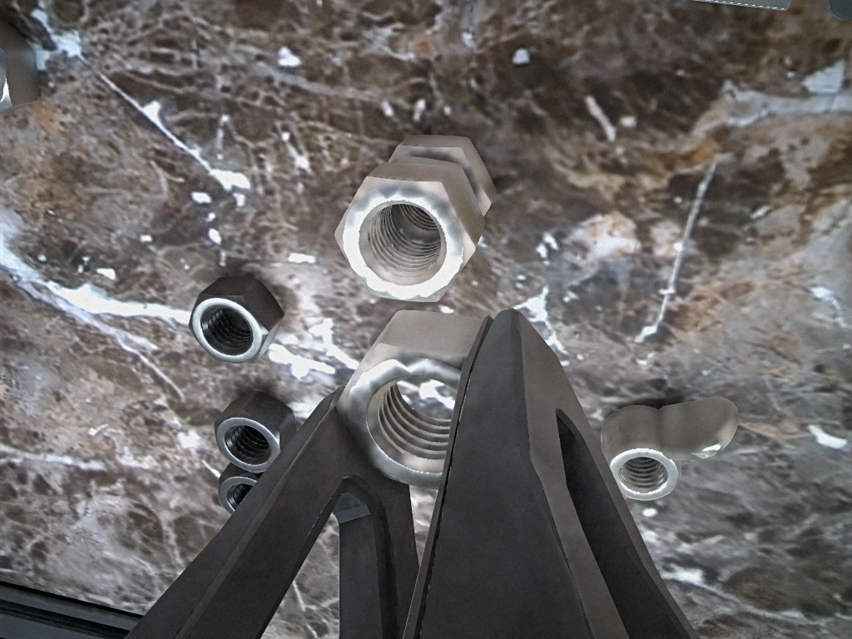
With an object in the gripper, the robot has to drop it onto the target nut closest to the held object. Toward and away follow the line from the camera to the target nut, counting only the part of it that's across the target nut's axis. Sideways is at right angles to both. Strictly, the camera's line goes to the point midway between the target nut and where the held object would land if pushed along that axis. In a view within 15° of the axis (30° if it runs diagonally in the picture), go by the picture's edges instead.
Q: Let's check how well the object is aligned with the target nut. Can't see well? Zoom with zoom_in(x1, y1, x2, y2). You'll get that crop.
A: zoom_in(240, 130, 620, 510)
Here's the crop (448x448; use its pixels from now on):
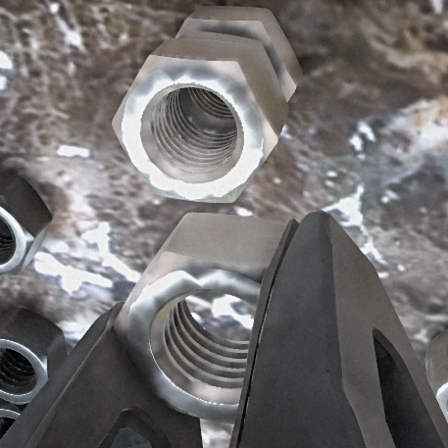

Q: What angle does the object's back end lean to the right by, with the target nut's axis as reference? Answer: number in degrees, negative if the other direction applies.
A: 0

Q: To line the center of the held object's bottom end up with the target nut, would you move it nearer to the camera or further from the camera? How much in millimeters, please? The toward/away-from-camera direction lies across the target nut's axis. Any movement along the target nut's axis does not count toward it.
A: 6.3 mm nearer

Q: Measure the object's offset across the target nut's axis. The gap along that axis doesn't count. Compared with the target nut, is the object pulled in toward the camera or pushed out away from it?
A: Pushed out
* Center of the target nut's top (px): (190, 134)
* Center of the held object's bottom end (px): (237, 292)
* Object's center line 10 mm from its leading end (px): (221, 337)
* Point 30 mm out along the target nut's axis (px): (130, 224)
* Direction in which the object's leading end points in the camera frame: [0.22, -0.46, 0.86]
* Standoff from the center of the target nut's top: 24.0 mm
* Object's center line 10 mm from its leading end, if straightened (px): (221, 337)
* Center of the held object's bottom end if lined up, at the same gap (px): (144, 202)
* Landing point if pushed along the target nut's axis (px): (266, 211)
